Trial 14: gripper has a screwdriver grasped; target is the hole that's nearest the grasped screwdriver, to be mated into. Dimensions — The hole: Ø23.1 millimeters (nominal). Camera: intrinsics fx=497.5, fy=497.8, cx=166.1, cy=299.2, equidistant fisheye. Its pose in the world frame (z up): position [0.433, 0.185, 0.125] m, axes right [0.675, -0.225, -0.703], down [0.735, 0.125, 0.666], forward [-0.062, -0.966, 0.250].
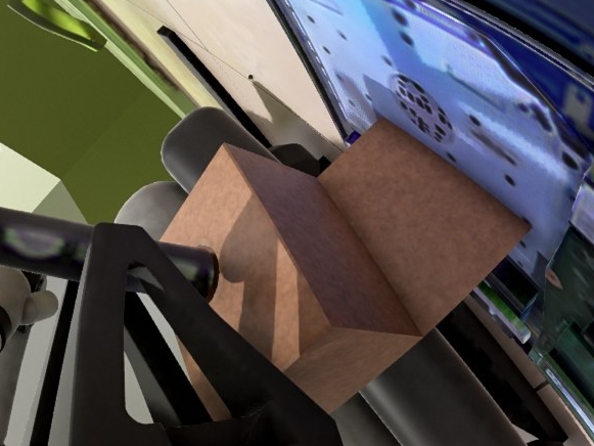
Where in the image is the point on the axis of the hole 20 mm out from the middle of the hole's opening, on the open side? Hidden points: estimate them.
(148, 269)

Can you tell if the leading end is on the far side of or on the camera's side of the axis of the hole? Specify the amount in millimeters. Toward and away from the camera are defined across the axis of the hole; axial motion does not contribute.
13.5 mm to the camera's side

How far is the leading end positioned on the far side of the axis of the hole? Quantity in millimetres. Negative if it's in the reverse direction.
-13.5

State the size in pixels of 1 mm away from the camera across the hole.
1.6

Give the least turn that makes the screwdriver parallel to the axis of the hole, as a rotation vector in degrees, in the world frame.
[-1, 1, -4]

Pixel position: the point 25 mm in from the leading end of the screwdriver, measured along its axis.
(129, 262)

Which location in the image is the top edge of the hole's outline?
(203, 243)

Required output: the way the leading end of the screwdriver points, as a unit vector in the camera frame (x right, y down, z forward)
[0.87, 0.16, 0.47]

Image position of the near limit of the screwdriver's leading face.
(217, 280)

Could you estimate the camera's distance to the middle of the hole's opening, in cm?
17.2 cm

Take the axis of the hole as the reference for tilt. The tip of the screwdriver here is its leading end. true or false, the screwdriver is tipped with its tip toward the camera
true

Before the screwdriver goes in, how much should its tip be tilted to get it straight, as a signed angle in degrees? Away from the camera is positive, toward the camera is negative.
+3.5°

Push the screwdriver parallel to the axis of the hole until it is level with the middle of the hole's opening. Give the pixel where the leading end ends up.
(221, 281)

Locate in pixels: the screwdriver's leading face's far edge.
(186, 275)

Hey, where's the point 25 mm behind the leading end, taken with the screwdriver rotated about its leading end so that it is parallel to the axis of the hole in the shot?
(130, 266)

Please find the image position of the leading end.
(201, 278)

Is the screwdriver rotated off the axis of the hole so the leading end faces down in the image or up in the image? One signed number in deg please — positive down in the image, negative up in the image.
+2.3

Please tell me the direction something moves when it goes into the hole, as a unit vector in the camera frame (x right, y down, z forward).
[0.85, 0.11, 0.52]

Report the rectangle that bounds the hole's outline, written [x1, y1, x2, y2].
[179, 244, 219, 311]

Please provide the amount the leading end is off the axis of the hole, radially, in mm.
13.5
